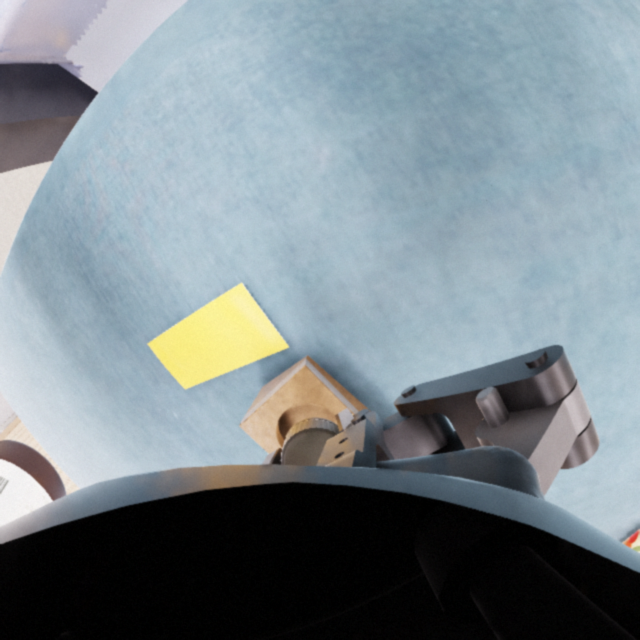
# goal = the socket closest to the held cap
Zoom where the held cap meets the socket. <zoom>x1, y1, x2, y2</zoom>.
<zoom>220, 350, 380, 510</zoom>
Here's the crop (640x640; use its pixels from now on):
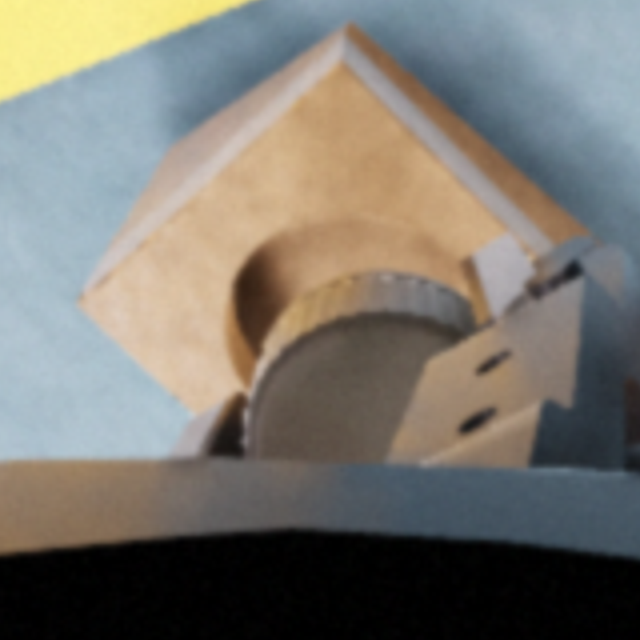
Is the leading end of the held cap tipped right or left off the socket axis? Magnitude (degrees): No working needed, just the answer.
Right, 0.1 degrees
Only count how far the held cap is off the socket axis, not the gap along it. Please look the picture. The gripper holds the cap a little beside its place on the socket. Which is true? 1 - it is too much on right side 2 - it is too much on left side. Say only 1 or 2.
1
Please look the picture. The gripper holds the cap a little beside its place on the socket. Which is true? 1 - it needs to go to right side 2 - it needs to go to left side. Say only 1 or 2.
2
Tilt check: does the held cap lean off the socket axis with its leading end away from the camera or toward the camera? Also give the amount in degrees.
Away, 8.8 degrees
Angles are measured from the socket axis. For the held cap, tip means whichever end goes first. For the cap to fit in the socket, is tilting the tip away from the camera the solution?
No
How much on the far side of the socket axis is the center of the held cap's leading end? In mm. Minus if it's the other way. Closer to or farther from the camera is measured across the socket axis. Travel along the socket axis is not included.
-4.2
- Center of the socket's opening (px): [356, 334]
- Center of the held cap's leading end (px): [388, 395]
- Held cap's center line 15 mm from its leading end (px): [389, 438]
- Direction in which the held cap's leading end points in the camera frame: [-0.02, 0.09, 1.00]
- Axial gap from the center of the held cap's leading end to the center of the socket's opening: 27.3 mm
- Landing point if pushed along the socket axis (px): [385, 306]
